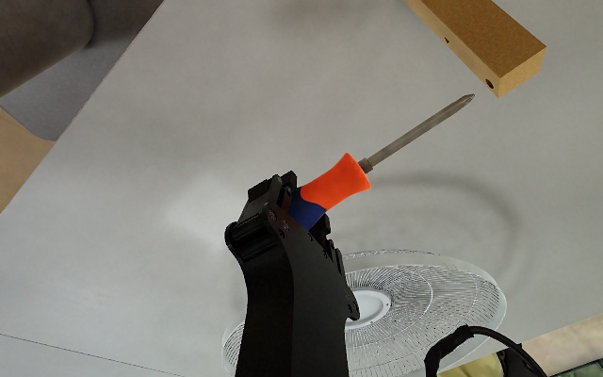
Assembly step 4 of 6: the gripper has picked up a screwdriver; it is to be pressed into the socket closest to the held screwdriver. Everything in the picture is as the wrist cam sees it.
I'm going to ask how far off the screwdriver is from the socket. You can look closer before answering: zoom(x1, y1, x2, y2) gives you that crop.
zoom(400, 30, 500, 130)
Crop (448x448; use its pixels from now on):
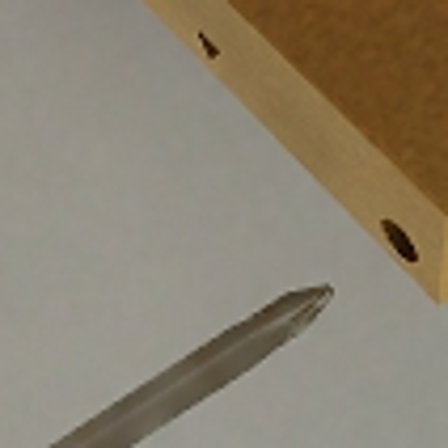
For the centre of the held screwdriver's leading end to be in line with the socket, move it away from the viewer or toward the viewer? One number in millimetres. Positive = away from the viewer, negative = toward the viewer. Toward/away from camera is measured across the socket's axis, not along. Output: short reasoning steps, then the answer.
Leading end at (330, 289), socket at (399, 240)
Gap along the axis ≈ 10.0 mm
Pushed straight in, it lands at (401, 240)
Its miss has a component of 1.4 px toward the viewer
Scale that way ≈ 2.39 px/mm
Offset = 1.4 / 2.39 = 0.6 mm
Answer: 0.6
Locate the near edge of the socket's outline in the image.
(407, 235)
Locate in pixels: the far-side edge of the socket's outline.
(392, 245)
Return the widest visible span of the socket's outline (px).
55
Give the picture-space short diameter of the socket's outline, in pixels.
18
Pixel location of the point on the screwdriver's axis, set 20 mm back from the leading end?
(198, 375)
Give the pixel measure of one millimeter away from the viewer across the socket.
2.4
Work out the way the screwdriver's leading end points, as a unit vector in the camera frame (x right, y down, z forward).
[0.81, -0.55, -0.19]
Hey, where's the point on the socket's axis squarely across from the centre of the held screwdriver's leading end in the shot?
(328, 289)
